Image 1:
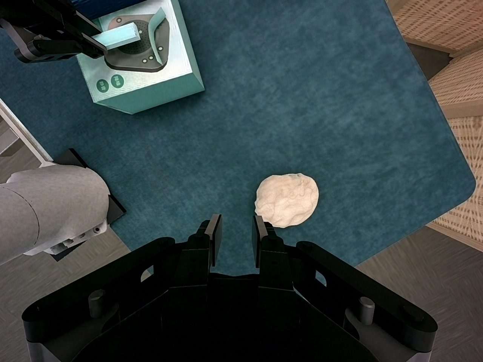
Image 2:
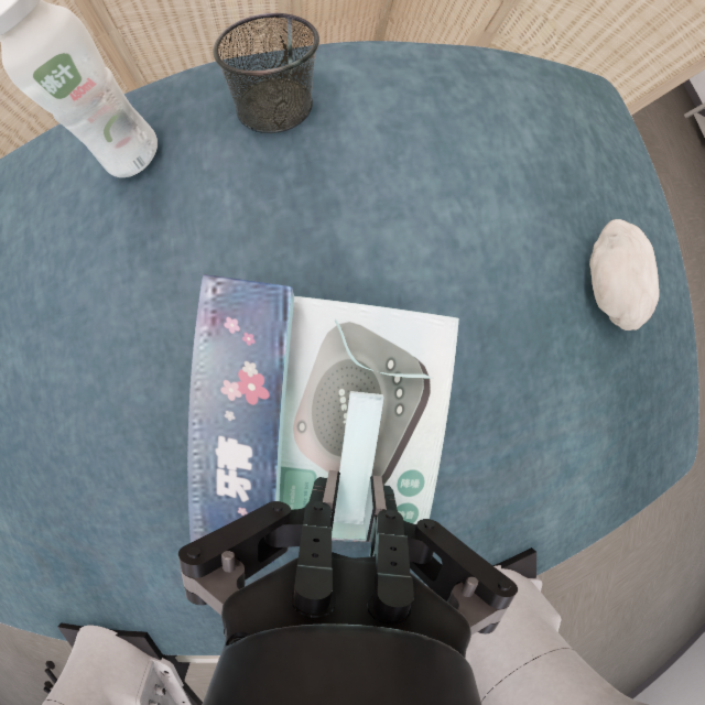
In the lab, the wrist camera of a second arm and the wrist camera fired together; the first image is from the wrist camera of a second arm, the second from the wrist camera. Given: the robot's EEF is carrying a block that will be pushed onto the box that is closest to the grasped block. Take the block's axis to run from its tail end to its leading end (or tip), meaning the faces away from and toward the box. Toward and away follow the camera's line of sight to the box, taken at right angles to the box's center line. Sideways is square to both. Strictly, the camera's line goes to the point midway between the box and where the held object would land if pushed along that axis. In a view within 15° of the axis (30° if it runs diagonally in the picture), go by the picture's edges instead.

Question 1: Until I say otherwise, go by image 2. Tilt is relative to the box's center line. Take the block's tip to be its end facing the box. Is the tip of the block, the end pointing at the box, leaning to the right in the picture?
Yes
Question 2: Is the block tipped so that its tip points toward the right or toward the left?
Its tip points toward the right.
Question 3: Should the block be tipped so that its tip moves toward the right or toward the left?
Its tip should move toward the left.
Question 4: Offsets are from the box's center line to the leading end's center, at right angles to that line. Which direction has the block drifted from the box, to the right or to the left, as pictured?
It has drifted to the left.
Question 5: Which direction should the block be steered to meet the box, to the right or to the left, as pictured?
It should be steered to the right.
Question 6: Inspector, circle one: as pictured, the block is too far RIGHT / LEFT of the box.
Left
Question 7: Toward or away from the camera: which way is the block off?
Away from the camera
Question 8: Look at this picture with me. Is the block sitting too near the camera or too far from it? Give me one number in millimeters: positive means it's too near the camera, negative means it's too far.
-7 mm
